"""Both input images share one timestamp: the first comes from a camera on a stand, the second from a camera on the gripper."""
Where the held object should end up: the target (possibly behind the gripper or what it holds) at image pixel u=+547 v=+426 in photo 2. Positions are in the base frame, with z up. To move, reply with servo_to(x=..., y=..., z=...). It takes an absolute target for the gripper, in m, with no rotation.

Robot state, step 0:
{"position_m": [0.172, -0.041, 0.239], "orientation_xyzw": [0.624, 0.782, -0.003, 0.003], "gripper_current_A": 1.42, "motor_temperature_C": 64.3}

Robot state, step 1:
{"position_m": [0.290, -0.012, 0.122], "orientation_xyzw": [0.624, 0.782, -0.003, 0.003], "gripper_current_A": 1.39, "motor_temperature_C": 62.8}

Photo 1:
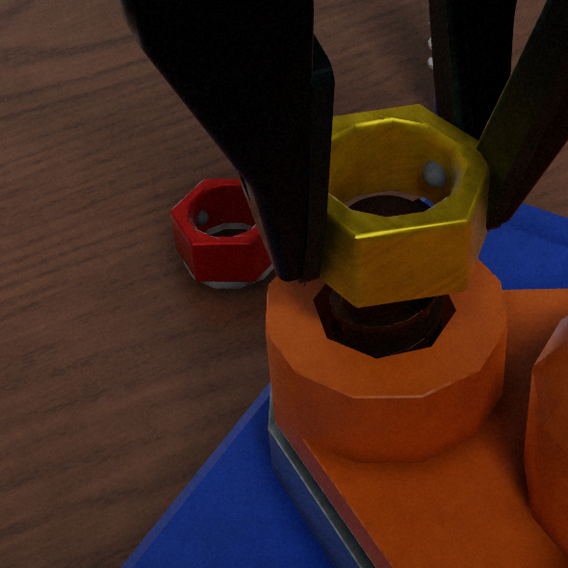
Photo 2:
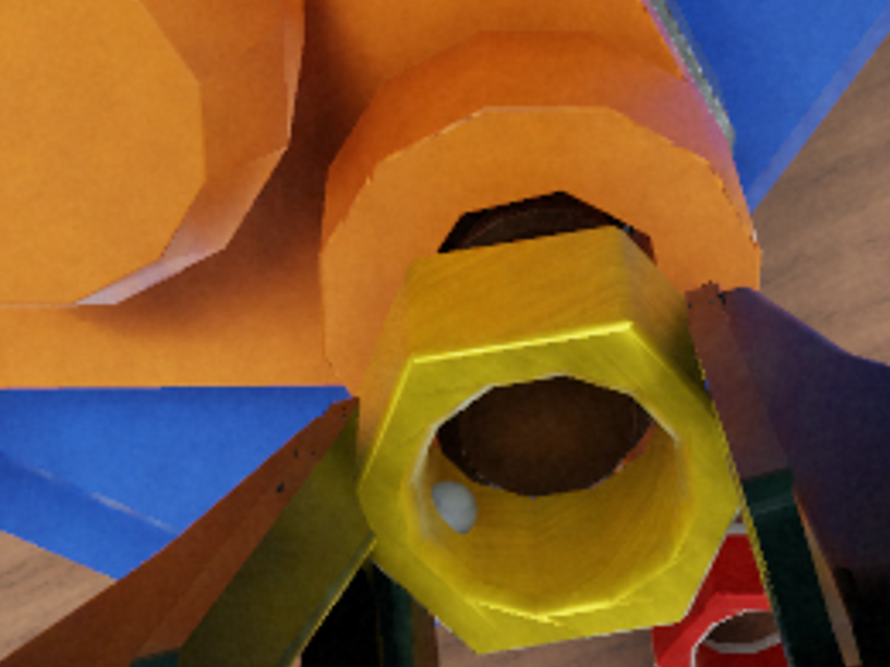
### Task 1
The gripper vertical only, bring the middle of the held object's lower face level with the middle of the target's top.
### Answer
servo_to(x=0.290, y=-0.012, z=0.120)
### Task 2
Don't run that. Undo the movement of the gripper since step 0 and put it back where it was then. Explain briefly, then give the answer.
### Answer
Now at [0.290, -0.012, 0.122]
Move by [-0.118, -0.029, 0.117]
x: 0.290 - 0.118 = 0.172
y: -0.012 - 0.029 = -0.041
z: 0.122 + 0.117 = 0.239
So: servo_to(x=0.172, y=-0.041, z=0.239)
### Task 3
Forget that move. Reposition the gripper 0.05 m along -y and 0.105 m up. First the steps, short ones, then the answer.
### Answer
Now at [0.290, -0.012, 0.122]
Move by [0.000, -0.050, 0.105]
x: 0.290 + 0.000 = 0.290
y: -0.012 - 0.050 = -0.062
z: 0.122 + 0.105 = 0.227
So: servo_to(x=0.290, y=-0.062, z=0.227)
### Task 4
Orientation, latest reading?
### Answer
[0.624, 0.782, -0.003, 0.003]
